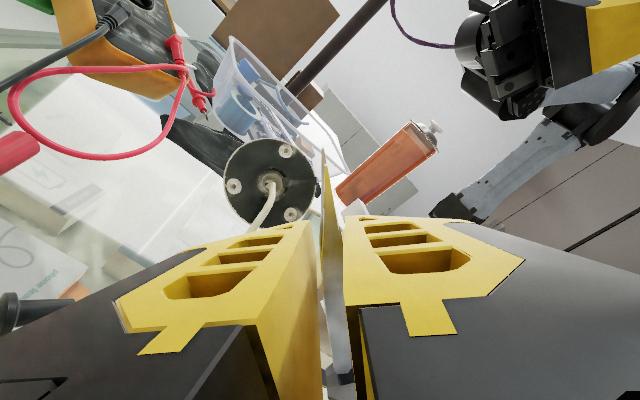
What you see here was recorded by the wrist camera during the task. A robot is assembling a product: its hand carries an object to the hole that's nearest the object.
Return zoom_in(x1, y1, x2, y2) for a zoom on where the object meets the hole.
zoom_in(280, 290, 390, 400)
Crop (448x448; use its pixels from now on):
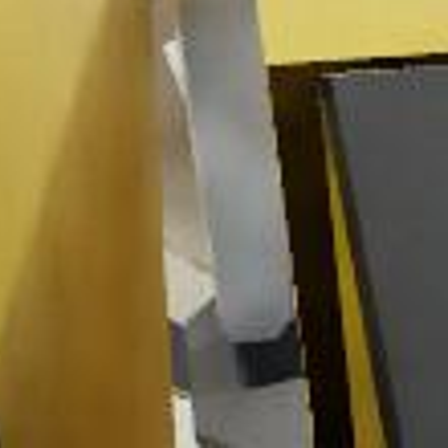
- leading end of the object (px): [254, 325]
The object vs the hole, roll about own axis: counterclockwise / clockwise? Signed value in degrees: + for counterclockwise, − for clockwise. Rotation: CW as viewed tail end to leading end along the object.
-2
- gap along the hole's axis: 2 mm
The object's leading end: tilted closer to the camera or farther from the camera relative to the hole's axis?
farther
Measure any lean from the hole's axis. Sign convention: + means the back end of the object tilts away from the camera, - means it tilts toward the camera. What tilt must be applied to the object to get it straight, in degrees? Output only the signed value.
+8
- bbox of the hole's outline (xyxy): [232, 311, 334, 392]
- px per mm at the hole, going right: 11.0
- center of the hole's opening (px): [282, 351]
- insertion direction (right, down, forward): [0.27, 0.88, 0.39]
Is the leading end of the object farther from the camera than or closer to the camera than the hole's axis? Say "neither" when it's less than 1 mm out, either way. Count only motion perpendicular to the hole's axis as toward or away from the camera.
farther
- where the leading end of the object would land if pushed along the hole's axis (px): [259, 339]
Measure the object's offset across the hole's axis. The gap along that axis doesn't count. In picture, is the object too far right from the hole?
No
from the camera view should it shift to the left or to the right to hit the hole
to the right
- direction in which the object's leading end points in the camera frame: [0.09, 0.87, 0.48]
